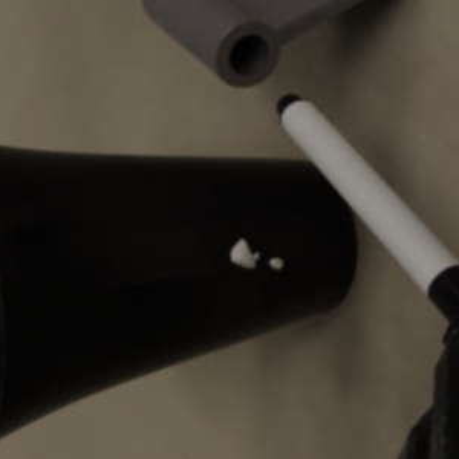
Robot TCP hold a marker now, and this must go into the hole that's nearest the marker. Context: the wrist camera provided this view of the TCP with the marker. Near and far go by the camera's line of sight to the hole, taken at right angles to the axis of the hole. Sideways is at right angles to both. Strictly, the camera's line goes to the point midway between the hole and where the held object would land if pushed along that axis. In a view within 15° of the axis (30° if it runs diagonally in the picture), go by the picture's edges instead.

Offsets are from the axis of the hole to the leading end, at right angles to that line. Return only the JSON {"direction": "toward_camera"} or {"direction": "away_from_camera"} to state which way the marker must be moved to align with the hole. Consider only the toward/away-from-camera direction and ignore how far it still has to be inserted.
{"direction": "away_from_camera"}
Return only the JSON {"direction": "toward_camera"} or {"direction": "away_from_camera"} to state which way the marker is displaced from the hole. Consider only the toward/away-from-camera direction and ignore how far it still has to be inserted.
{"direction": "toward_camera"}
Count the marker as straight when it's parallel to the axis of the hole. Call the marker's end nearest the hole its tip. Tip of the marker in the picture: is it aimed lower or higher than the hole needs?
higher
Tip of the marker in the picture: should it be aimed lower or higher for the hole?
lower
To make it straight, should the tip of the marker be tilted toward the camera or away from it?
The tip should be tilted 5.9° toward the camera.
